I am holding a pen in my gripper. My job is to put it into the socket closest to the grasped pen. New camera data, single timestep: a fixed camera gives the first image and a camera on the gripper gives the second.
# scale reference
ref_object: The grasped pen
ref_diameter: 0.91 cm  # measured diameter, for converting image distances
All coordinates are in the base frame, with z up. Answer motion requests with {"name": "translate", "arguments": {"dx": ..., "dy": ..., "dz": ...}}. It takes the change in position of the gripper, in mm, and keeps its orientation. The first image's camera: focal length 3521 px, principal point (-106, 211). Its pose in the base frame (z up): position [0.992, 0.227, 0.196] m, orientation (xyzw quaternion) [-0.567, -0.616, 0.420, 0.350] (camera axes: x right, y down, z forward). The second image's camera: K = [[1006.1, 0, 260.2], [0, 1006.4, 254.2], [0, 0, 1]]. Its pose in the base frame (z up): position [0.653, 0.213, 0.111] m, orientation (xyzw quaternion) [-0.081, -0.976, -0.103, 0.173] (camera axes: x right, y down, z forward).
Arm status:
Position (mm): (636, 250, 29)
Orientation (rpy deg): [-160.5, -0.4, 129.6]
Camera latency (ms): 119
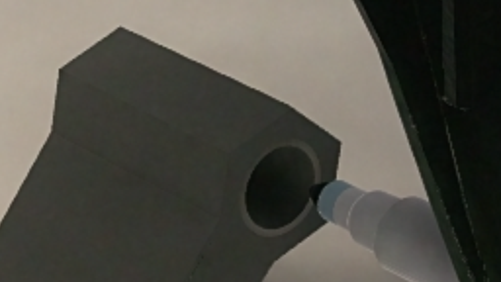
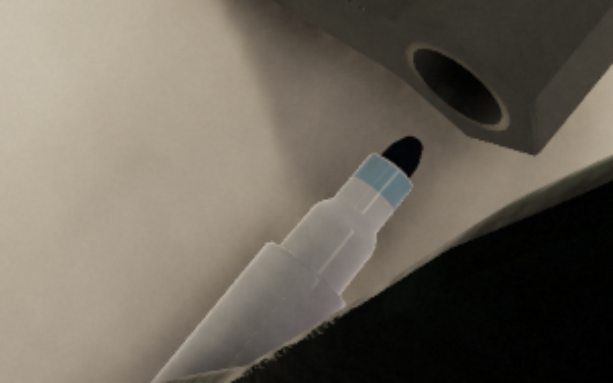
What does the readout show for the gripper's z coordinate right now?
29 mm
